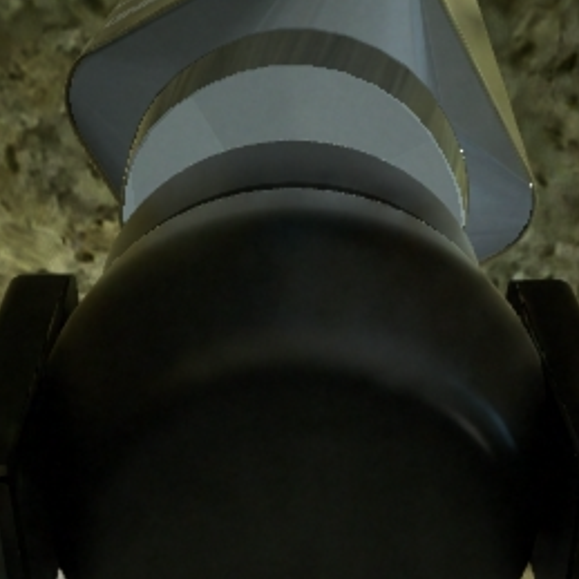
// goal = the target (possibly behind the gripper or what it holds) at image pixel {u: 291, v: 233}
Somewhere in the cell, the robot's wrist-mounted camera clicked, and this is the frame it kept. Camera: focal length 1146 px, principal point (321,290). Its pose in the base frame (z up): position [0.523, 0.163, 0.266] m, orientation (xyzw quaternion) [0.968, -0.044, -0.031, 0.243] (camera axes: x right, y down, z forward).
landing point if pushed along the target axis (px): (293,307)
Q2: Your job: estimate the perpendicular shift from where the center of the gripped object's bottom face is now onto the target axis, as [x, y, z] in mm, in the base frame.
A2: [1.0, 10.3, 0.0]
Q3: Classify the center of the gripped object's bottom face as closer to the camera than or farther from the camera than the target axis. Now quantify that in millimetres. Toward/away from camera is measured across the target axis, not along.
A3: farther, 10.2 mm
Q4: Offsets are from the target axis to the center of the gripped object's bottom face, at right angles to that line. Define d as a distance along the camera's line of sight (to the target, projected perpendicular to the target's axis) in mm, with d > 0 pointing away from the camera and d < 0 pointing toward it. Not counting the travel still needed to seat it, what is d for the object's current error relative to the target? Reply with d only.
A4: 10.2
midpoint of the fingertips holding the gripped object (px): (292,331)
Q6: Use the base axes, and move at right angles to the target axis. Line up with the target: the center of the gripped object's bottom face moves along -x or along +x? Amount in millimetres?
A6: +x, 1.0 mm
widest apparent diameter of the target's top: 351 px
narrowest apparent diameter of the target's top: 314 px
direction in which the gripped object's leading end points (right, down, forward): [-0.04, -0.48, 0.88]
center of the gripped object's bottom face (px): (292,317)
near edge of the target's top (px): (313,63)
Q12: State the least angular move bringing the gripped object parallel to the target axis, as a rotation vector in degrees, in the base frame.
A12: [-1, -4, 0]
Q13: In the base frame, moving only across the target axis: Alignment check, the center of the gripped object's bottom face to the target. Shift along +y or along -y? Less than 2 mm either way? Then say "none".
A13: +y
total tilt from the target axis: 4°
